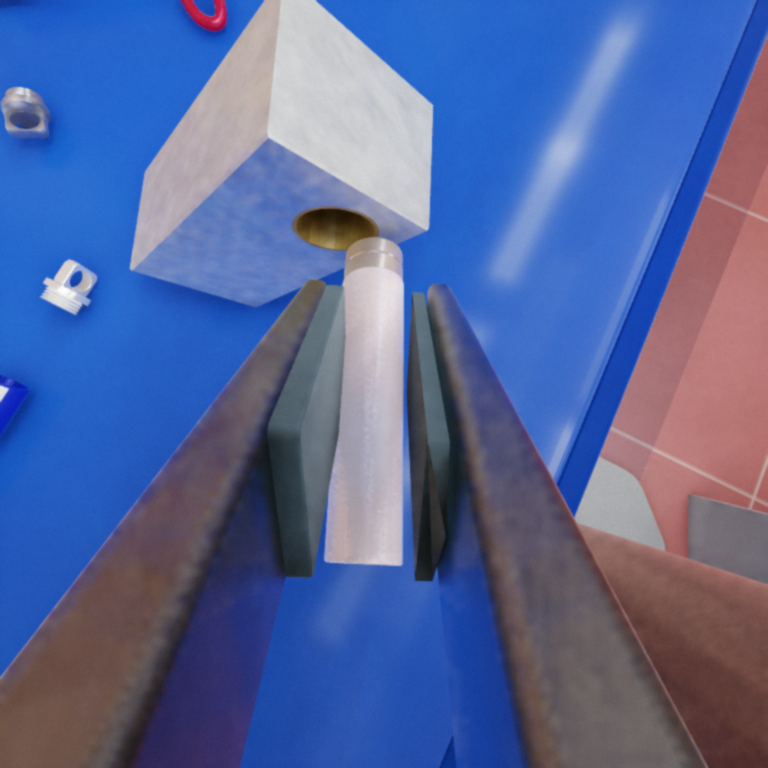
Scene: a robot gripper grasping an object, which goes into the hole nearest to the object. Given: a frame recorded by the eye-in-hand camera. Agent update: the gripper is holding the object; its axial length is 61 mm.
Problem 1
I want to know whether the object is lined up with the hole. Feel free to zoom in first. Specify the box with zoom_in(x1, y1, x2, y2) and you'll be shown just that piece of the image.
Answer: zoom_in(140, 120, 540, 520)
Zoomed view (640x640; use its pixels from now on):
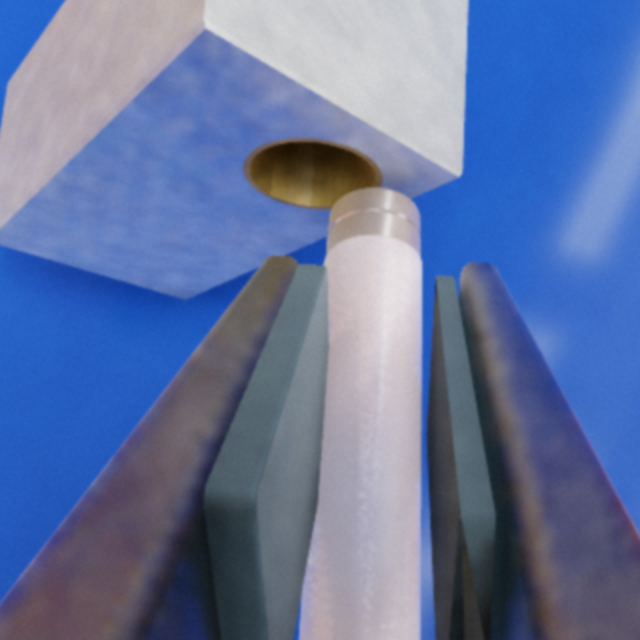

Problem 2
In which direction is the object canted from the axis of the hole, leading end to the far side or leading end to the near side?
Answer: far side

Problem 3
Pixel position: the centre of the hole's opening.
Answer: x=313, y=177

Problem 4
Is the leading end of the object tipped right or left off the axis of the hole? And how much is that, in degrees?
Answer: 1.1° right

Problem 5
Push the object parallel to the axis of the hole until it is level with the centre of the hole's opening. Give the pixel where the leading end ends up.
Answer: x=376, y=191

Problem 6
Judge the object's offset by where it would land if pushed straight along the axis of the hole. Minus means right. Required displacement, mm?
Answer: 8.3 mm

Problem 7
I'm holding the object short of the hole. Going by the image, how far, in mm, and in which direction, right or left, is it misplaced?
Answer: 8.3 mm, right

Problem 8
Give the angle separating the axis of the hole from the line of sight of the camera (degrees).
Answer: 61.5

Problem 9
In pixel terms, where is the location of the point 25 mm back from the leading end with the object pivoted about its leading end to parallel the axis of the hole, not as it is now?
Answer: x=364, y=394

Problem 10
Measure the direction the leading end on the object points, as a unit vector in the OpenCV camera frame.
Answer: [0.04, -0.92, 0.39]

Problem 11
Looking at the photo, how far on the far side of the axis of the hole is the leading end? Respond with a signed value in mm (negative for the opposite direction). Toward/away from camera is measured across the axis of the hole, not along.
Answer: +2.2

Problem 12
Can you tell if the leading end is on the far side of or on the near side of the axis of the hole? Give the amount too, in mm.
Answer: 2.2 mm to the far side

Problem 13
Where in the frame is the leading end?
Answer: x=375, y=210

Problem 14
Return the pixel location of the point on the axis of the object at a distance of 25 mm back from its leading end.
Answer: x=364, y=379

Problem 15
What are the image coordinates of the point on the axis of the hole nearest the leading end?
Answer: x=311, y=196
